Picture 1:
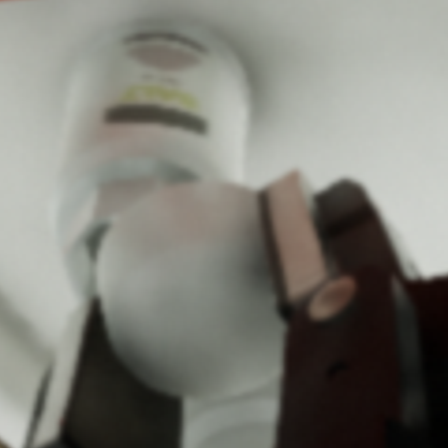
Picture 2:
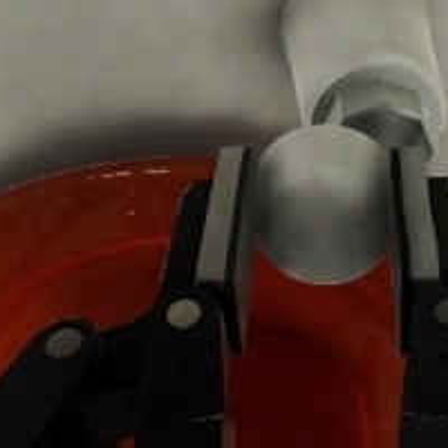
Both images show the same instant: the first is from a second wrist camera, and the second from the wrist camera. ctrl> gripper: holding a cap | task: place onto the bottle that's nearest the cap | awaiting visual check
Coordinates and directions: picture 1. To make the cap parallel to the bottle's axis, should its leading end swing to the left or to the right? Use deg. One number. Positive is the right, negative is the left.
5.8
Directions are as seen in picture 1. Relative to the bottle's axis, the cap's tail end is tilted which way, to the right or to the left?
right
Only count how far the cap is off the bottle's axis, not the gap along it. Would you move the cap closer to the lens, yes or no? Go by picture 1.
No
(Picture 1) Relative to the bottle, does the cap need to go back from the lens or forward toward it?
Back from the lens, 10 mm.
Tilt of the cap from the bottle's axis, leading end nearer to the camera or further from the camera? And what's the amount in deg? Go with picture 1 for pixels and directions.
further, 1.0 deg
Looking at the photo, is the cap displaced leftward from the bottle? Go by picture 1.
No
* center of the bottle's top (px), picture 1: (138, 273)
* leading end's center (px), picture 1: (201, 270)
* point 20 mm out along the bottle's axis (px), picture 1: (130, 352)
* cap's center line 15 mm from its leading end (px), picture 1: (212, 334)
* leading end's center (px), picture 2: (325, 189)
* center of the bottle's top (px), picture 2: (383, 152)
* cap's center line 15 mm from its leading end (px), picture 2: (323, 231)
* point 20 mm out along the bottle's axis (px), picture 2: (395, 206)
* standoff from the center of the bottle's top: 11 mm
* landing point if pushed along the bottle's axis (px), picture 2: (322, 160)
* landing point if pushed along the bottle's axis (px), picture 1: (201, 230)
